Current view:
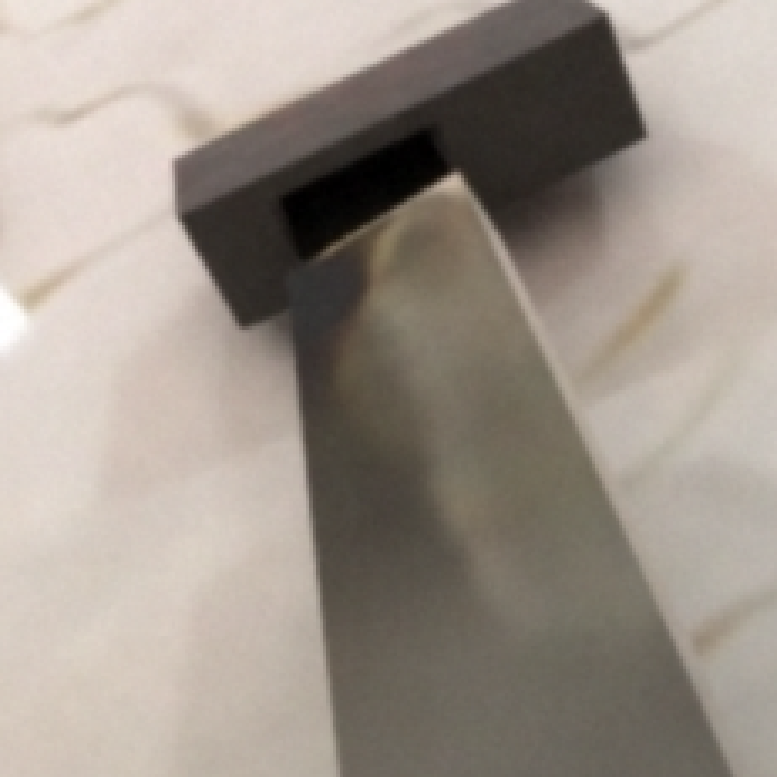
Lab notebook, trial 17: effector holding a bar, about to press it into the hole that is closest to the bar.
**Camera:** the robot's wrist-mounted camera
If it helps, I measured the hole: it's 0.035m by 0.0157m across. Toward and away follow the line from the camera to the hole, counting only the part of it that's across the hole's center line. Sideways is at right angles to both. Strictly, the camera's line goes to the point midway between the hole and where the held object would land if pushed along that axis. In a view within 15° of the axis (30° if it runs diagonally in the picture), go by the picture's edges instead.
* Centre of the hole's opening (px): [368, 196]
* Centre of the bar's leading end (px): [392, 253]
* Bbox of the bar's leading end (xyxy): [285, 169, 498, 333]
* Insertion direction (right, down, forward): [-0.17, -0.36, 0.92]
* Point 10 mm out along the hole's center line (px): [379, 218]
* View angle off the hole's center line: 26°
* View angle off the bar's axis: 29°
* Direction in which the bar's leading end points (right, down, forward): [-0.10, -0.38, 0.92]
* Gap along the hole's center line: 23.9 mm
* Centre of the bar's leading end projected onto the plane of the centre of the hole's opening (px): [366, 198]
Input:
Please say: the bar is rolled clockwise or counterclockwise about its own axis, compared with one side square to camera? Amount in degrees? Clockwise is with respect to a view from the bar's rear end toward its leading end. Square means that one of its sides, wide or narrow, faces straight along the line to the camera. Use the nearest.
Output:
Counterclockwise, 17°
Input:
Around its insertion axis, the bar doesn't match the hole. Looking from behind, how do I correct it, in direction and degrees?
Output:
Clockwise by 9°
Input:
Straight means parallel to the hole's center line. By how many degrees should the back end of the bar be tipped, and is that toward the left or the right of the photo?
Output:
4°, toward the right.
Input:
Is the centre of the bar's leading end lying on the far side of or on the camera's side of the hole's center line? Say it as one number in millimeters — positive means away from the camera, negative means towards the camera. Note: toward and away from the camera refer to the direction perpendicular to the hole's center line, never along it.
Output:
0.1
